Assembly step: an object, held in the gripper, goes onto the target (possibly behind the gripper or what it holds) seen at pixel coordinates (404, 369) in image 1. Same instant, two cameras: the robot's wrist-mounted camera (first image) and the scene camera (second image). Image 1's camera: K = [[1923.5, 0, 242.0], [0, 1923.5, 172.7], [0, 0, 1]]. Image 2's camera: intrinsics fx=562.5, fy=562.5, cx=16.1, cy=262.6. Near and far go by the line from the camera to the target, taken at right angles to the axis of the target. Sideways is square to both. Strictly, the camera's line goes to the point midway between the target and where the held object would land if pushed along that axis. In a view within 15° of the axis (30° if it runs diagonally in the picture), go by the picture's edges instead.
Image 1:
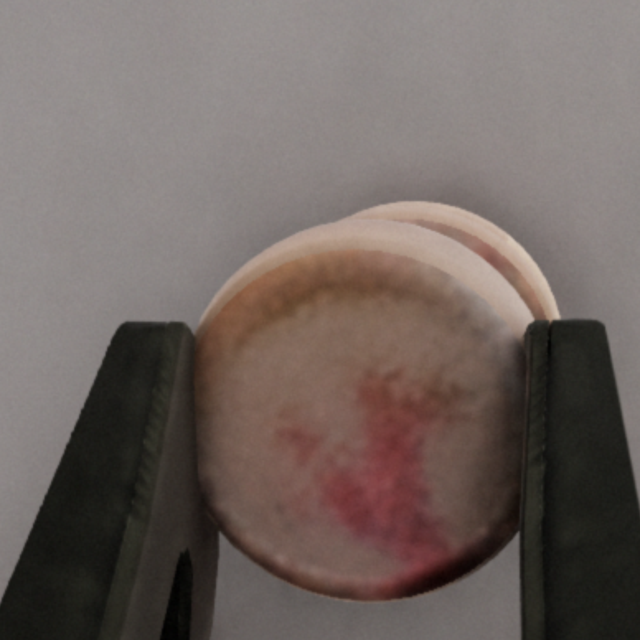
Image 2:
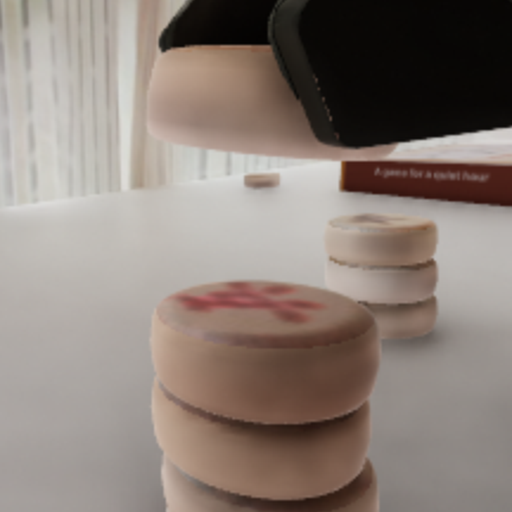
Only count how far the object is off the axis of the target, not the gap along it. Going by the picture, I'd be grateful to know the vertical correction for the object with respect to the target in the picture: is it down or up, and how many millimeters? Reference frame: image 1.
Down, 1 mm
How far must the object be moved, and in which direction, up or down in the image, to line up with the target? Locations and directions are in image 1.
1 mm down
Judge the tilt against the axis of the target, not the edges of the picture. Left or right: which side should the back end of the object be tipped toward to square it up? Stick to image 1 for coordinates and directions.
Right
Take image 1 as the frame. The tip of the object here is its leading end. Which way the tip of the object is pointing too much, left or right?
It points too much to the right.
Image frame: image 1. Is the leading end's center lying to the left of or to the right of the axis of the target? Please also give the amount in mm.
2 mm left
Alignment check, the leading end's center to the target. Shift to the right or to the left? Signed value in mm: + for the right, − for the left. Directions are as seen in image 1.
2
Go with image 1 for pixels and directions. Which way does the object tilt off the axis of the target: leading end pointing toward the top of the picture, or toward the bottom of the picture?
Up
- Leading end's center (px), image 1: (374, 389)
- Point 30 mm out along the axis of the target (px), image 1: (397, 424)
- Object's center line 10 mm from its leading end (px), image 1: (359, 430)
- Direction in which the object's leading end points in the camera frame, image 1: [0.17, -0.17, 0.97]
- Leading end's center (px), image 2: (260, 147)
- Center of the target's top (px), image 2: (257, 305)
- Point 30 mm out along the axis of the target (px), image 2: (261, 55)
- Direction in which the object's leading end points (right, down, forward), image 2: [-0.06, 0.95, 0.30]
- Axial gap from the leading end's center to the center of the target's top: 20 mm
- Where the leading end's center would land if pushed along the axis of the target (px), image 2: (257, 310)
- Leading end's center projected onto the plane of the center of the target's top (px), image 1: (381, 357)
